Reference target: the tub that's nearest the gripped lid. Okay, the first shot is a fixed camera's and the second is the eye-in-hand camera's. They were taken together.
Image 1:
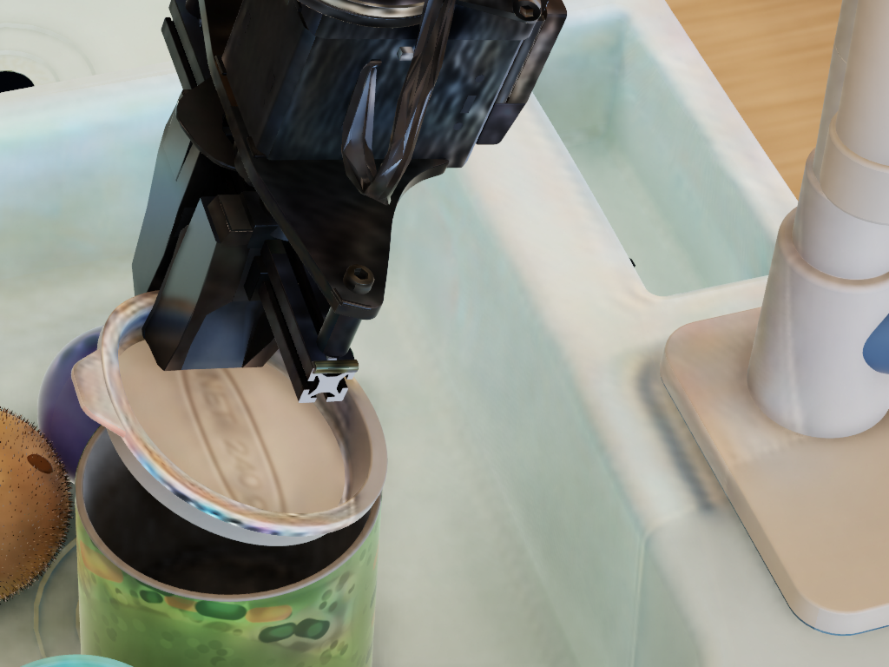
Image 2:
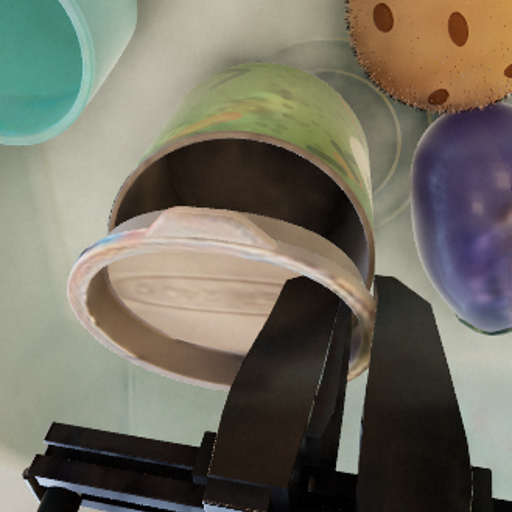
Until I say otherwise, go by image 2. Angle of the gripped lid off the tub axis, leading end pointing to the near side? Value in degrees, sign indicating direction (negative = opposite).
+24
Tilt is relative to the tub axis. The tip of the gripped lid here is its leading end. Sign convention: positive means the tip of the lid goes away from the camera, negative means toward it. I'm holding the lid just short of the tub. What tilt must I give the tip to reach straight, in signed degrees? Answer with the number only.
24
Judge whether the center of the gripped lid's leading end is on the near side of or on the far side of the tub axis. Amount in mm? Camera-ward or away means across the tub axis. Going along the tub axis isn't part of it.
1.3 mm to the near side
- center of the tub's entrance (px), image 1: [229, 484]
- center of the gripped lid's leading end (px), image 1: [223, 437]
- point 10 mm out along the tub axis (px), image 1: [229, 450]
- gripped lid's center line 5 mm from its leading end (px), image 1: [234, 421]
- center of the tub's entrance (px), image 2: [238, 259]
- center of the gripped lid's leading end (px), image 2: [231, 288]
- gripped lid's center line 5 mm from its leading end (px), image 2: [227, 308]
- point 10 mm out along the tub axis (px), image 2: [231, 283]
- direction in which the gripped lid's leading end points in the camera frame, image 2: [0.15, -0.81, 0.57]
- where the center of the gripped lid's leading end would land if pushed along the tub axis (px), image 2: [241, 255]
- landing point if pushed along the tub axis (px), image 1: [222, 483]
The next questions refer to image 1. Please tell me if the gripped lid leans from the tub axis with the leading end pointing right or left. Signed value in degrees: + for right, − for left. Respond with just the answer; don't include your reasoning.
-24
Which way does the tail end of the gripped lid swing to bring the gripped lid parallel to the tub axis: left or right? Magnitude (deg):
24° left
